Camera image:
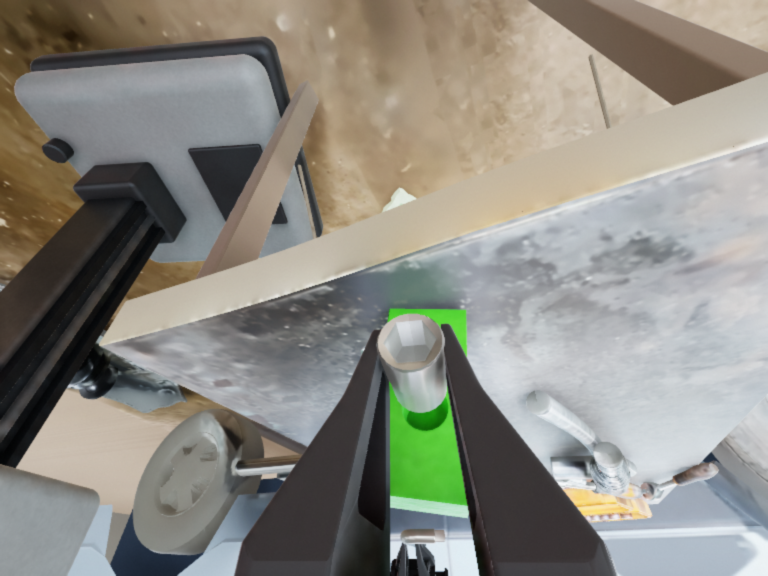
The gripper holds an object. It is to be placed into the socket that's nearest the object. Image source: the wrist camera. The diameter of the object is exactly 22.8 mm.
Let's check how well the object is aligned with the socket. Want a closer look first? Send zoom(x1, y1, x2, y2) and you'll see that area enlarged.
zoom(330, 290, 530, 490)
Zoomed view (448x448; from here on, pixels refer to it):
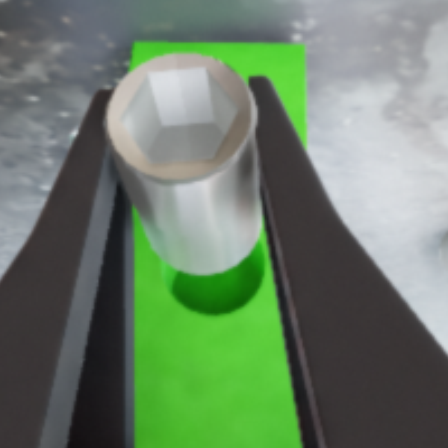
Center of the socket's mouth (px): (212, 261)
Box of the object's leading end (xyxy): [144, 163, 262, 276]
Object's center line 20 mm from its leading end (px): (191, 168)
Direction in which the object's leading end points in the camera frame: [0.18, 0.63, 0.76]
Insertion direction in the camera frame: [0.16, 0.64, 0.75]
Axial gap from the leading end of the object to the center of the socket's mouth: 0.0404 m
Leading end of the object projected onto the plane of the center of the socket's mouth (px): (216, 292)
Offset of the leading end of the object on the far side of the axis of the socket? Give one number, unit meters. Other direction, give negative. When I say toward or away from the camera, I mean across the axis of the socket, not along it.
-0.0071
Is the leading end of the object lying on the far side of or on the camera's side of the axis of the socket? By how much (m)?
0.0071 m to the camera's side
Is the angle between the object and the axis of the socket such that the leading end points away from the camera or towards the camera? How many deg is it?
0 deg
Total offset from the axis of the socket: 0.0071 m
